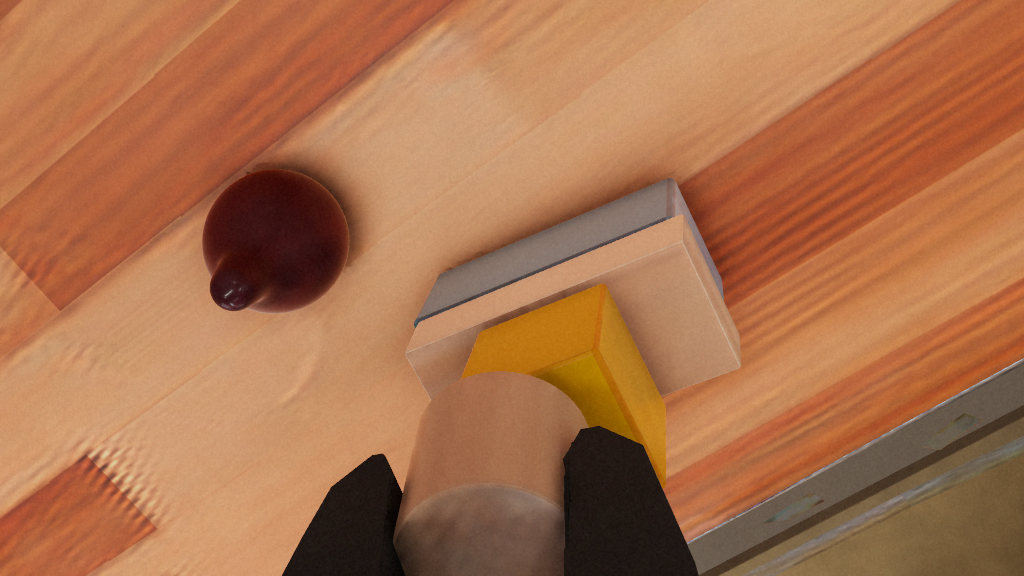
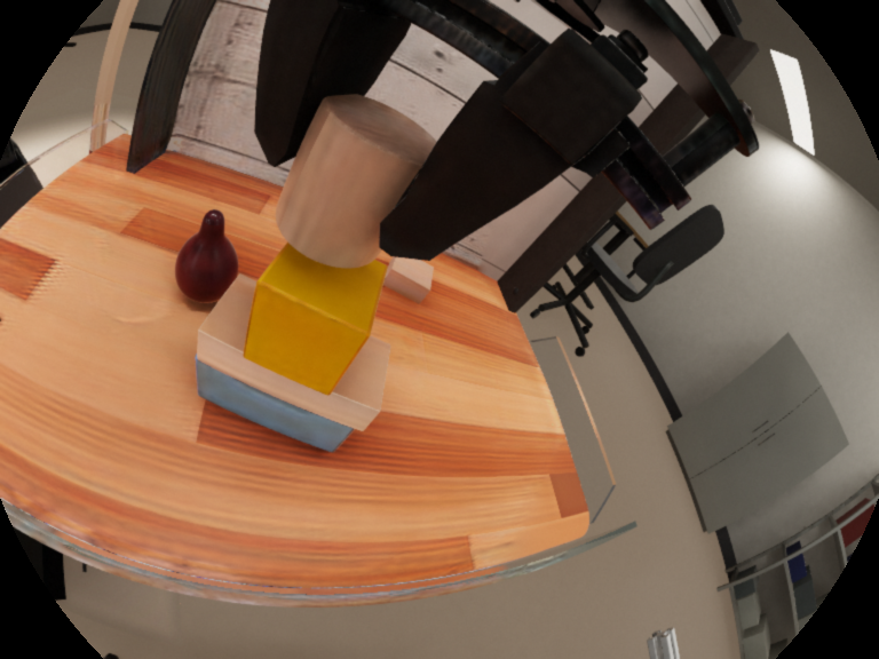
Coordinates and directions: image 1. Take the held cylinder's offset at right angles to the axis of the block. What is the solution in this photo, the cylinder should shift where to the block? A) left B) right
B
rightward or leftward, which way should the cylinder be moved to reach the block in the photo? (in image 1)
rightward
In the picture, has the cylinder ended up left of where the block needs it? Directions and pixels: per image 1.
Yes
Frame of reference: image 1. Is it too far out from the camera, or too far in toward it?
Too far in toward the camera, 2.4 mm.
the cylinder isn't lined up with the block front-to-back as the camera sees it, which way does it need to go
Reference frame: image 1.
back, away from the camera
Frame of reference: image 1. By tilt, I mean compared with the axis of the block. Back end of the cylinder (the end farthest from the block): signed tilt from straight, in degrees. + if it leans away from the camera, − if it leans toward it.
3°
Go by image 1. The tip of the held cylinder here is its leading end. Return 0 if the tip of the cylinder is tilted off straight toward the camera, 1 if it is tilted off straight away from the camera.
0
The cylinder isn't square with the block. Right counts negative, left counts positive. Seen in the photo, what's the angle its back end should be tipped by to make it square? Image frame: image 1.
5°
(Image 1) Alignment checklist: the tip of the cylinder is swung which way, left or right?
left
